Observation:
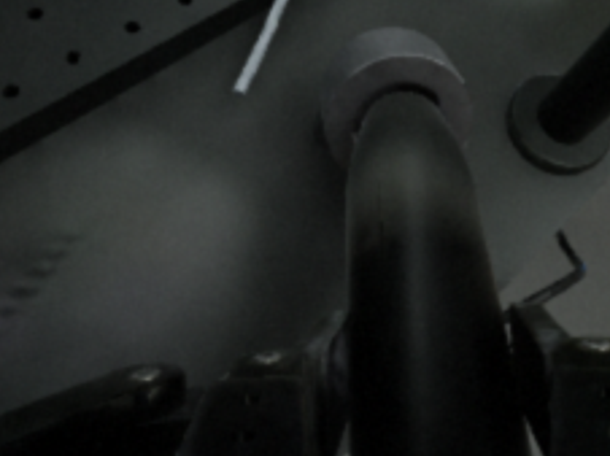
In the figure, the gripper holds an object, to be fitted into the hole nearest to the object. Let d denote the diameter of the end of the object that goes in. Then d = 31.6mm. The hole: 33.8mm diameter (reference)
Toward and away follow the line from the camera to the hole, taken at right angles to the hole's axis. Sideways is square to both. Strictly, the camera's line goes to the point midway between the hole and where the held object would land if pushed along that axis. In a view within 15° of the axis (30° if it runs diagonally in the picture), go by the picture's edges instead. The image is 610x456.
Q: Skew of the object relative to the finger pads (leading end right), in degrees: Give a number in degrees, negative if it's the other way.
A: -3
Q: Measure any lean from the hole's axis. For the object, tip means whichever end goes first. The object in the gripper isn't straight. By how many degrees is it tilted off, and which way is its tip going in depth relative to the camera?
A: 13°, tip toward the camera
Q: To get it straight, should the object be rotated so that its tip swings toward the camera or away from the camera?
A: Away from the camera
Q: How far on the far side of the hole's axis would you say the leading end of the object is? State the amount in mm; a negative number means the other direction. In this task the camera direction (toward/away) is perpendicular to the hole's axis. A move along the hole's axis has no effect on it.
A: -6
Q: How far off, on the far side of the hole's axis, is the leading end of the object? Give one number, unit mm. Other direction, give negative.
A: -6
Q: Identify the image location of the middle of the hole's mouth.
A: (400, 127)
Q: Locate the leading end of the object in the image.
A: (401, 118)
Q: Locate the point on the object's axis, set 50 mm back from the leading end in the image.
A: (415, 240)
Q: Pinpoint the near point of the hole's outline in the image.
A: (384, 85)
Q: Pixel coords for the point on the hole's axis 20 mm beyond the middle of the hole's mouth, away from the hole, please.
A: (410, 156)
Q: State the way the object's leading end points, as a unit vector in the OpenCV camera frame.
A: [-0.04, -0.79, 0.61]
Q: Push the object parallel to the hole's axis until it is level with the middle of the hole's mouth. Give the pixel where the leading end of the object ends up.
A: (399, 112)
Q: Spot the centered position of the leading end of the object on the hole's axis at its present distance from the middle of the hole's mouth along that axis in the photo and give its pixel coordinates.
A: (402, 133)
